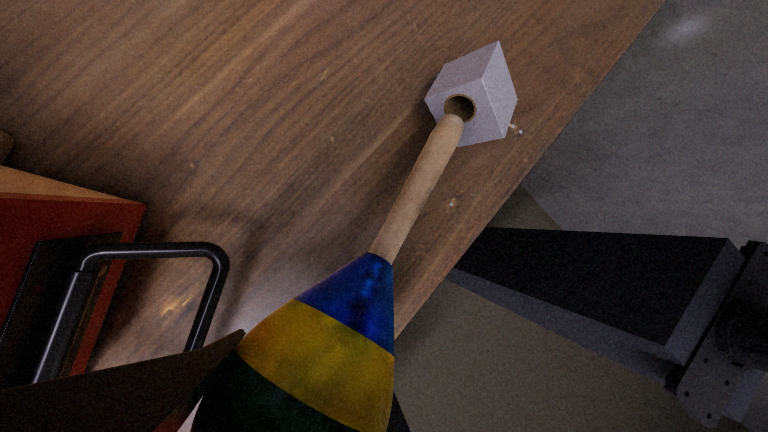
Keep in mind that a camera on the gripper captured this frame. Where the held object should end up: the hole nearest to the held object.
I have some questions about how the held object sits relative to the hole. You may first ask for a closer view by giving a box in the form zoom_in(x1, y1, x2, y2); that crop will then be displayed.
zoom_in(380, 70, 530, 220)
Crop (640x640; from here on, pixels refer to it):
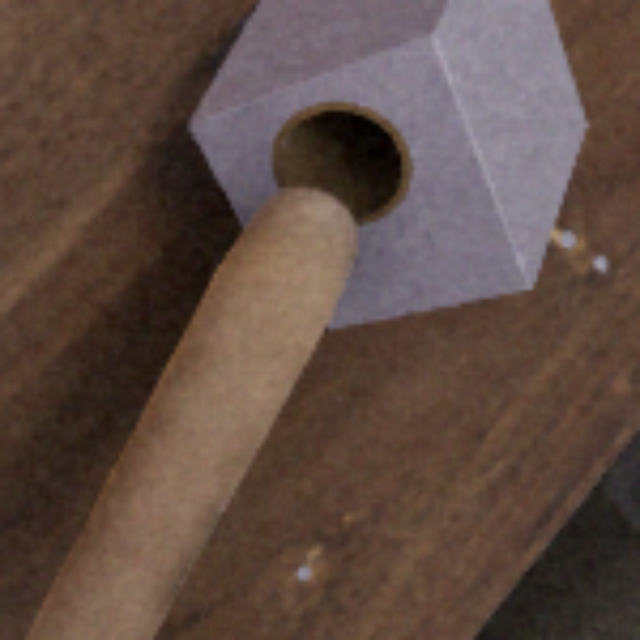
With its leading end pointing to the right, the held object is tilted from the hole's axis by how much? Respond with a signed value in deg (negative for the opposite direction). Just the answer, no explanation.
2
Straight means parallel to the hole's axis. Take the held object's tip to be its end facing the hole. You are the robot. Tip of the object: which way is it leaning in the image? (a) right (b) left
a
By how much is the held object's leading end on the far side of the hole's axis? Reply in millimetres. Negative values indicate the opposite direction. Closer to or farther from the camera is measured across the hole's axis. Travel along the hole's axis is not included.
4
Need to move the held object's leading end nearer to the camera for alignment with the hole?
yes
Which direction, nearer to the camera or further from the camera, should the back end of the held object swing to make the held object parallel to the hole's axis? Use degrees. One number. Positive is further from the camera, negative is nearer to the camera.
0
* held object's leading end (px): (312, 223)
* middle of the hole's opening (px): (339, 166)
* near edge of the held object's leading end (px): (330, 185)
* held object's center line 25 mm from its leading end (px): (249, 339)
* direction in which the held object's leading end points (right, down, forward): [0.45, -0.77, 0.46]
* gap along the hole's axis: 7 mm
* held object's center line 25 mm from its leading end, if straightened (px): (254, 343)
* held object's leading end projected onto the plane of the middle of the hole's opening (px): (327, 190)
